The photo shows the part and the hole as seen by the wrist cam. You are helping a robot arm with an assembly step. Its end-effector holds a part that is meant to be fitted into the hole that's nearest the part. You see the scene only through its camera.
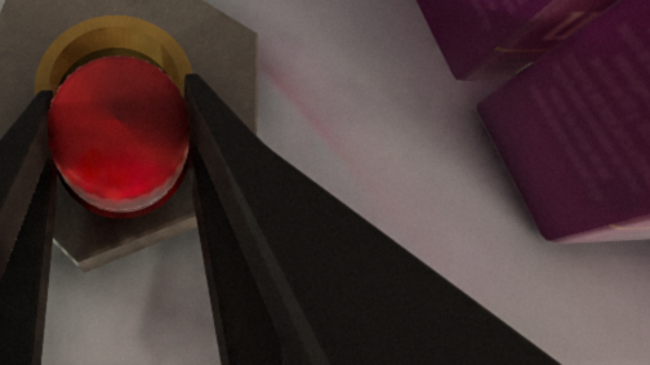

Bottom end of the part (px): (121, 144)
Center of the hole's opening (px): (113, 81)
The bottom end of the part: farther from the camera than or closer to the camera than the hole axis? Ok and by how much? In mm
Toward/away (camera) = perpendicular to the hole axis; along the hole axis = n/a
20.1 mm closer
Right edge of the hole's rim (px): (179, 77)
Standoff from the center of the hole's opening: 7.1 mm
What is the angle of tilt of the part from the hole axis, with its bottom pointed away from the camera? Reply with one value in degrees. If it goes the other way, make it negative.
7
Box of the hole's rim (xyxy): [49, 26, 179, 146]
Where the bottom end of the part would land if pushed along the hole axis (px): (121, 153)
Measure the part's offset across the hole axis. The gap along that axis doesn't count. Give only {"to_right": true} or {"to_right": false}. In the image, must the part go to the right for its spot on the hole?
{"to_right": false}
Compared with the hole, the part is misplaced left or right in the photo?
Right
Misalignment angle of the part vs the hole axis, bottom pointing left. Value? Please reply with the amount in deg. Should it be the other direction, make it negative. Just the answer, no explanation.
-1
